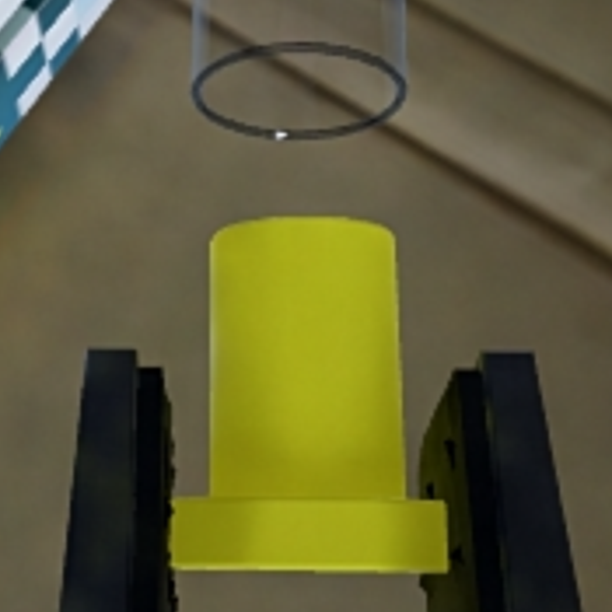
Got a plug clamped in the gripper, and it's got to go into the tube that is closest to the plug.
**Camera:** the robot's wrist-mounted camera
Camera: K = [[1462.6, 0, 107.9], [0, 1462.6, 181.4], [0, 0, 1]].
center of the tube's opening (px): (297,98)
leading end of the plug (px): (301,236)
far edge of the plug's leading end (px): (301,255)
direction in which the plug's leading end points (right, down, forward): [0.01, -0.97, 0.26]
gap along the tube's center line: 11 mm
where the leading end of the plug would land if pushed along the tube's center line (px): (302,123)
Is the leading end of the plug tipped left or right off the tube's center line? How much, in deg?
1° left
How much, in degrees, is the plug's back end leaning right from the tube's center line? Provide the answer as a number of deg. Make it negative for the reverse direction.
1
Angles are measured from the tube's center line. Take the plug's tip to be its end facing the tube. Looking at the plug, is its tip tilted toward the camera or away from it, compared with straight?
toward
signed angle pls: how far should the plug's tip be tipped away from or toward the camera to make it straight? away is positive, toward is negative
+7°
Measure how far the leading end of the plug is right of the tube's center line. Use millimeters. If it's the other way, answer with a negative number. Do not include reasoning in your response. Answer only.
0
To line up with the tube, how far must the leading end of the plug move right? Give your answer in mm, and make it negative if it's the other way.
0
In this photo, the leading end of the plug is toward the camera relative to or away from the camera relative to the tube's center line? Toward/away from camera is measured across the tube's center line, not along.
away
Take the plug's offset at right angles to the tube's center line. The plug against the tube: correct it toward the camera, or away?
toward the camera
